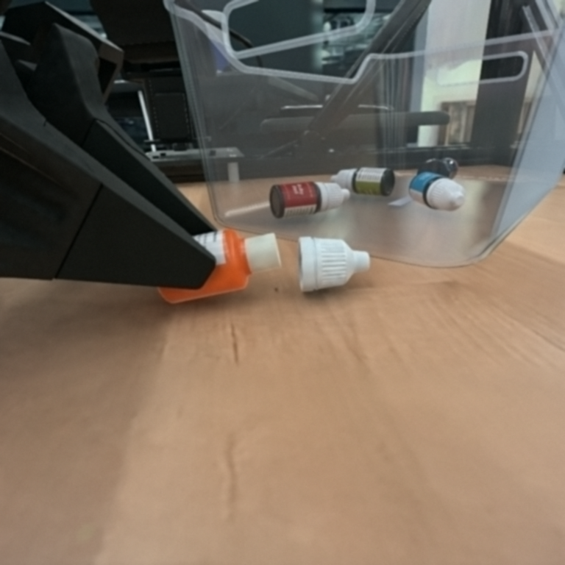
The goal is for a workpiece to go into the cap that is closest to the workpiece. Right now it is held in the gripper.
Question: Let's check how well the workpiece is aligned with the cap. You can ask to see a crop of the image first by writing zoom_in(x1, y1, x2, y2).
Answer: zoom_in(210, 160, 360, 310)
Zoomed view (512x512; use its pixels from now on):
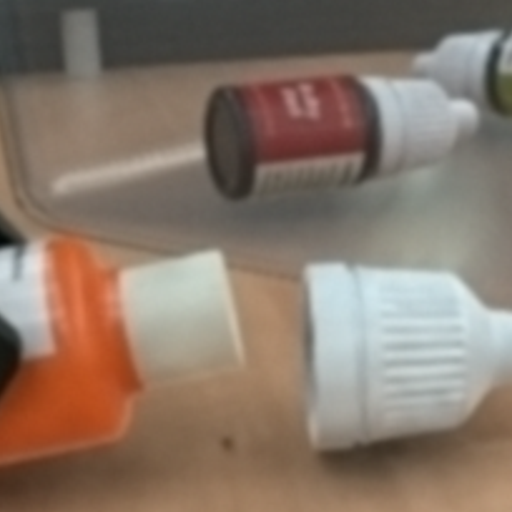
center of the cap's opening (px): (309, 357)
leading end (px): (231, 309)
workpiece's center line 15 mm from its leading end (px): (68, 343)
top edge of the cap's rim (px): (305, 279)
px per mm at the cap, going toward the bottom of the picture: 10.7
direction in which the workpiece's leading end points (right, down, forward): [0.98, -0.20, -0.06]
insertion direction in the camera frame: [1.00, -0.05, 0.02]
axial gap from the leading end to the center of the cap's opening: 7.1 mm
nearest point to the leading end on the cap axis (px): (233, 361)
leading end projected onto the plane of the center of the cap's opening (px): (310, 305)

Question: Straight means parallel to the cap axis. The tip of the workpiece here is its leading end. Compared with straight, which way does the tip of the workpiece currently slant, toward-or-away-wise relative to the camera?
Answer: Toward the camera

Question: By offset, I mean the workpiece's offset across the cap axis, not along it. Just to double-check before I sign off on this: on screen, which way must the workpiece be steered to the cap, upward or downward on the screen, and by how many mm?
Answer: Downward, 4.7 mm

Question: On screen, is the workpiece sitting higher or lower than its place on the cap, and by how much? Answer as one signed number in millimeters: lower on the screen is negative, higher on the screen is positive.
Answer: +4.7 mm

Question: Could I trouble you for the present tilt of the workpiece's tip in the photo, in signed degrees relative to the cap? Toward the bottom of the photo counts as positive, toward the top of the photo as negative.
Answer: -9°

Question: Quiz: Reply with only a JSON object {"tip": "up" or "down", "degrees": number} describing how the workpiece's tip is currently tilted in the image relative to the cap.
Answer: {"tip": "up", "degrees": 9}

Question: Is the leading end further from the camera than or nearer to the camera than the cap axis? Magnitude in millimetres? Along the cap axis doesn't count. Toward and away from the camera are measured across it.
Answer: Hard to tell from this view: probably between 13.0 mm nearer and 1.0 mm further. I'd look again from closer, or from another side.
